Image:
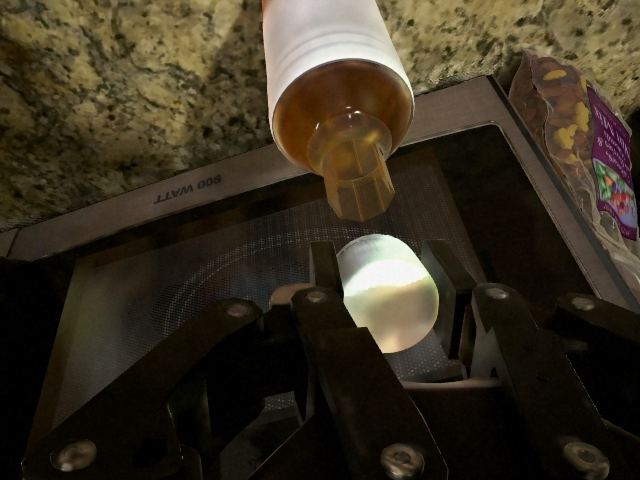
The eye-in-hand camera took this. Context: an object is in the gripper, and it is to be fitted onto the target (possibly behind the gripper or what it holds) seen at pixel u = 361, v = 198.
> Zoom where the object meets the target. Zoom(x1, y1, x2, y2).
zoom(230, 180, 490, 440)
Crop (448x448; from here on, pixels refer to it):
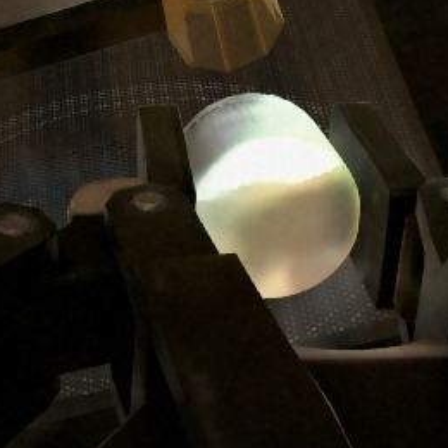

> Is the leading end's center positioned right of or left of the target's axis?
left

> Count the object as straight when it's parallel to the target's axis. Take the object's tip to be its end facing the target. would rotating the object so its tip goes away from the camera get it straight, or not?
no

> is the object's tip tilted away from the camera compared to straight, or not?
yes

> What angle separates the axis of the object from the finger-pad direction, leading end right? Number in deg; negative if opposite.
0

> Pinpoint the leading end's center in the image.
(249, 168)

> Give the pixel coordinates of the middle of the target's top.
(227, 31)

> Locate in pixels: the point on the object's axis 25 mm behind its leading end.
(272, 230)

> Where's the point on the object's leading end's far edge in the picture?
(268, 237)

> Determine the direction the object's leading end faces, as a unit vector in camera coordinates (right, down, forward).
[-0.06, -0.34, 0.94]

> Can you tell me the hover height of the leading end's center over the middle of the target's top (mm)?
38.0 mm

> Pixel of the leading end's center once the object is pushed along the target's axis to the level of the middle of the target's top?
(217, 33)
